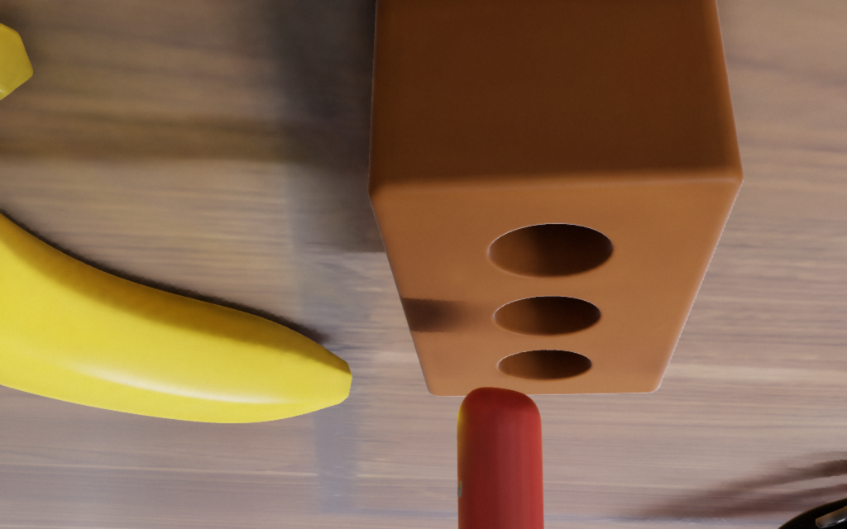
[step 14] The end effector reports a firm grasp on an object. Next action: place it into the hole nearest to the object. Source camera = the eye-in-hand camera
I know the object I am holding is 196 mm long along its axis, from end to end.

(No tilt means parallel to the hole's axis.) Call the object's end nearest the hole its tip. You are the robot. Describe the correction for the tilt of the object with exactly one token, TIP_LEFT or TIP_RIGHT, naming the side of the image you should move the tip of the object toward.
TIP_LEFT
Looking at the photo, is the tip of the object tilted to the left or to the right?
To the right.
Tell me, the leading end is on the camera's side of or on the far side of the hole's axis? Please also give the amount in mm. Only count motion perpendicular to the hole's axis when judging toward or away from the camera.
Camera's side, 2.2 mm
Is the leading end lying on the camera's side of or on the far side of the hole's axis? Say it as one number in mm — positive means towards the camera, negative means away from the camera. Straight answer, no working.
+2.2
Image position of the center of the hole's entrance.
(546, 317)
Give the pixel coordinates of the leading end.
(498, 391)
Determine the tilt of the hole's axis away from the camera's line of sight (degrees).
67 degrees
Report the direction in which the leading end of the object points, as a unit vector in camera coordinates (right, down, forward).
[0.10, -0.89, 0.44]
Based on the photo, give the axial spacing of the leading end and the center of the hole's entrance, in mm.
15.2 mm
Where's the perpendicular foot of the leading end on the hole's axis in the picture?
(550, 394)
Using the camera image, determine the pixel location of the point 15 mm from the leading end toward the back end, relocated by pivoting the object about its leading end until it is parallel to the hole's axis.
(500, 474)
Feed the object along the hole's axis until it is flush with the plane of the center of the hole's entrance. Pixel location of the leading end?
(496, 314)
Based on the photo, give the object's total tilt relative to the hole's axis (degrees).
5 degrees
